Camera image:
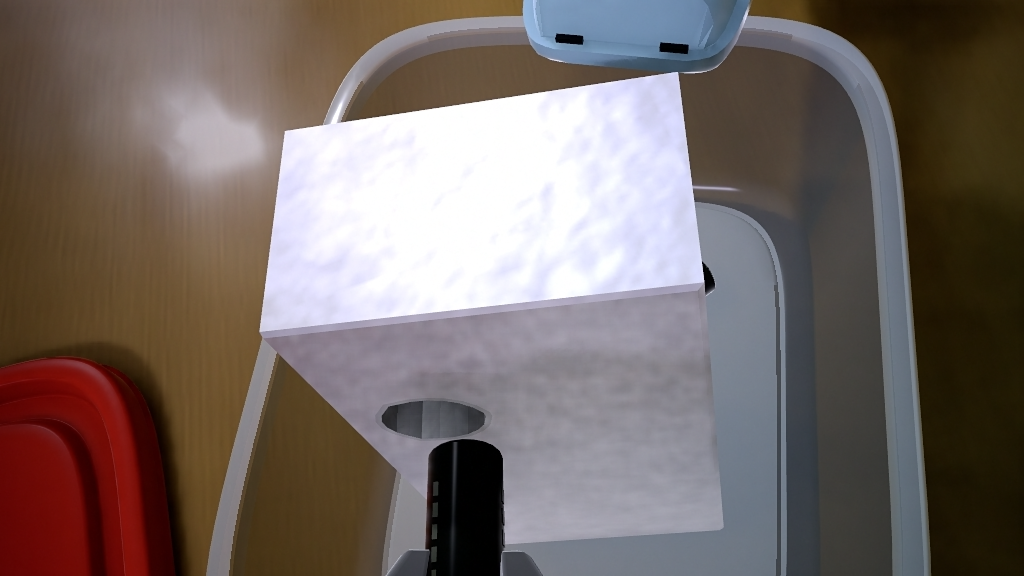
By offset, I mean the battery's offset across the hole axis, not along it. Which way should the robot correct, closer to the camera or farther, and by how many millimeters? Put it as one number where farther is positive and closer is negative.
+4.6 mm
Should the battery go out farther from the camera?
Yes
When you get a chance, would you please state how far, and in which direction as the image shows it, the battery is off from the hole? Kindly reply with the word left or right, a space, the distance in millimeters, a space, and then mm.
right 4.8 mm
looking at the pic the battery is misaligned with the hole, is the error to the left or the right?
to the right
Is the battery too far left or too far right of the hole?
right
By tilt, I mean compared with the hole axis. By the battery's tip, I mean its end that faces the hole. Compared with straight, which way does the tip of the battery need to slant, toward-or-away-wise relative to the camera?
Toward the camera
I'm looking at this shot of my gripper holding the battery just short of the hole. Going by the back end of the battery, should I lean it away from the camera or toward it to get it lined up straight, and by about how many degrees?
Away from the camera, 10°
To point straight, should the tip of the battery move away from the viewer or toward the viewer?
toward
